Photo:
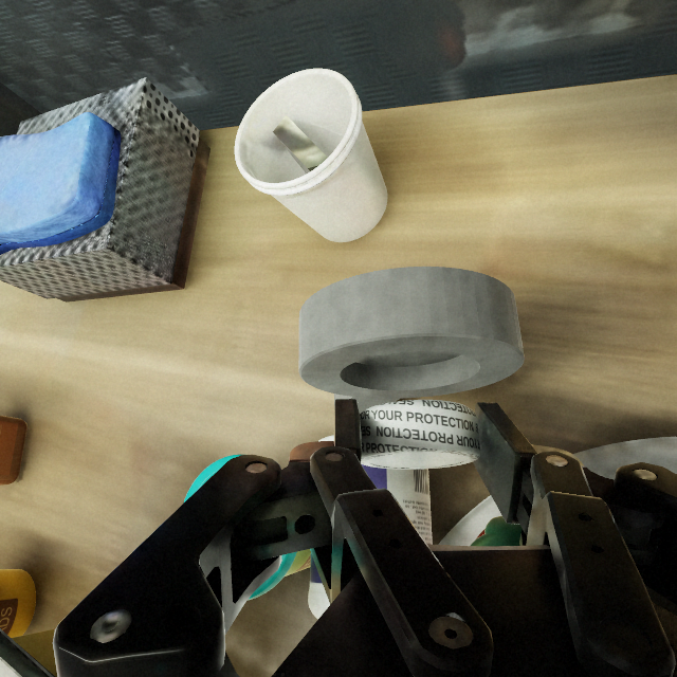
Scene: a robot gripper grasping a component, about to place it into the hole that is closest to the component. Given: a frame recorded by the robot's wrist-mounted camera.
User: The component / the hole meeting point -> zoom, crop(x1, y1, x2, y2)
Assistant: crop(300, 250, 590, 540)
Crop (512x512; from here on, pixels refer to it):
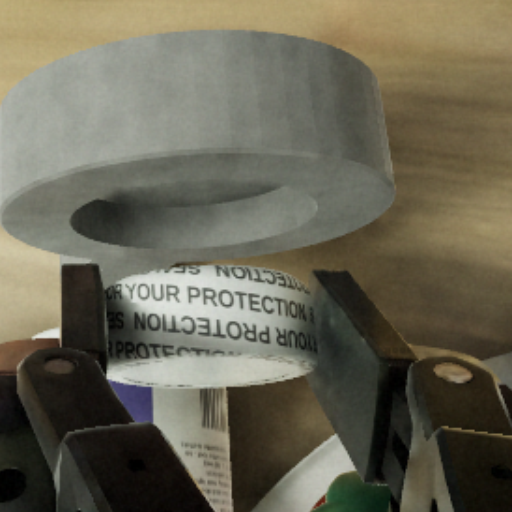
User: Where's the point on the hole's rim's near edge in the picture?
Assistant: [188, 181]
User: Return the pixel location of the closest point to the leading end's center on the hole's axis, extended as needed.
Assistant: [196, 284]
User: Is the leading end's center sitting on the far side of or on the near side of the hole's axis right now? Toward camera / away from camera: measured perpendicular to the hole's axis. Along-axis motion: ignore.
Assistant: Far side
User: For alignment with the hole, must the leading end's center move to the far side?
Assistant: No
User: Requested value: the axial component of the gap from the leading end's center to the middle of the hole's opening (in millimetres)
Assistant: 12
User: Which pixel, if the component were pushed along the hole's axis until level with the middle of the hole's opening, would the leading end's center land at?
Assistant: [197, 227]
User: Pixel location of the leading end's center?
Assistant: [201, 290]
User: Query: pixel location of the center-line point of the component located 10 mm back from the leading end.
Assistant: [205, 344]
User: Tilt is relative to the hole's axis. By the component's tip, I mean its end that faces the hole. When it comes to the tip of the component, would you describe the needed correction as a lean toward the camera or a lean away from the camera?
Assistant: Toward
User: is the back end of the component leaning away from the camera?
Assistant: no
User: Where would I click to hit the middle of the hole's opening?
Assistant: [191, 219]
